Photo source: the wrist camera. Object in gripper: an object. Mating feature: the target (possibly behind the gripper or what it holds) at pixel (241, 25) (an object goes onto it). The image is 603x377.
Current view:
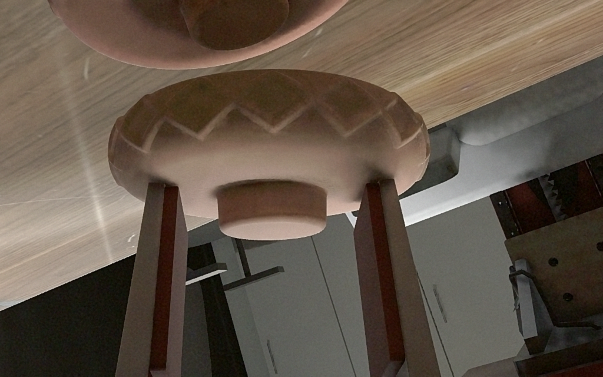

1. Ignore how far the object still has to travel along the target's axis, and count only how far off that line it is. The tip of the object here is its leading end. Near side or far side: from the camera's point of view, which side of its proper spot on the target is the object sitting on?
Far side
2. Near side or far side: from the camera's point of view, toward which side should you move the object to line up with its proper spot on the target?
Near side
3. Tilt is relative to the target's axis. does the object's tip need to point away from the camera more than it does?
no
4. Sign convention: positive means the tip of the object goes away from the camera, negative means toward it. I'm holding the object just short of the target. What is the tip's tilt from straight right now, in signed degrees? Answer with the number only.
1.8
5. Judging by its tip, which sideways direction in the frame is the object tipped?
Right
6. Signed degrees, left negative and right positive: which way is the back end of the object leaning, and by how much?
-15.0°
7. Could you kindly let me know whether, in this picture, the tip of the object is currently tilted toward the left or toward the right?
The tip is tilted toward the right.
